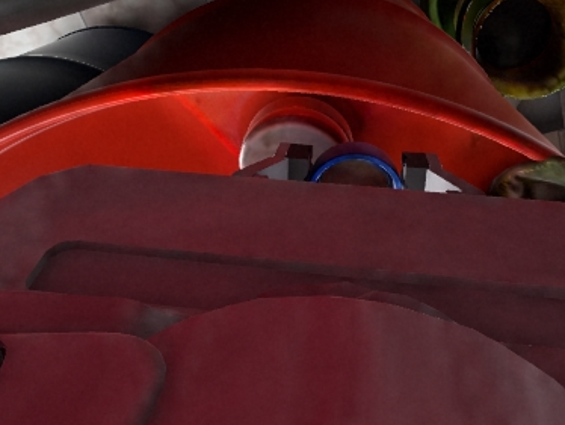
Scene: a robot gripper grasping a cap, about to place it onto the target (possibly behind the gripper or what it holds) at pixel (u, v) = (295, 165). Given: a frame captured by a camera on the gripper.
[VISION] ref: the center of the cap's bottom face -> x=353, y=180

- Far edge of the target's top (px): x=294, y=213
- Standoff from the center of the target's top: 10 mm
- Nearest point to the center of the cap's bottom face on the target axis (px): x=293, y=178
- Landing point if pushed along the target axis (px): x=352, y=167
